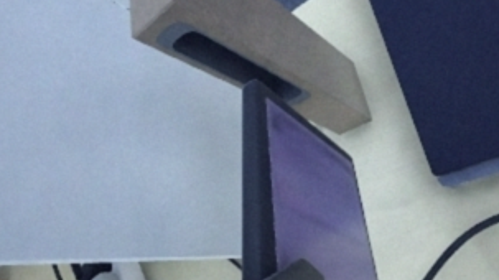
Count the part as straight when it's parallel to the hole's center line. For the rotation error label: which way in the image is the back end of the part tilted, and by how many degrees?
Left, 6°
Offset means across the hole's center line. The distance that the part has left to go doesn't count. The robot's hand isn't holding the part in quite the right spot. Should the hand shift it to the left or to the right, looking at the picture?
It should shift it to the left.
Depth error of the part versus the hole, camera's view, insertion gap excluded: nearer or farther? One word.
farther
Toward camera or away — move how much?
8.5 mm toward the camera.
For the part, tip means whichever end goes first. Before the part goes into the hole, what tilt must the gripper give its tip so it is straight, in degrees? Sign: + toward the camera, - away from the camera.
+15°
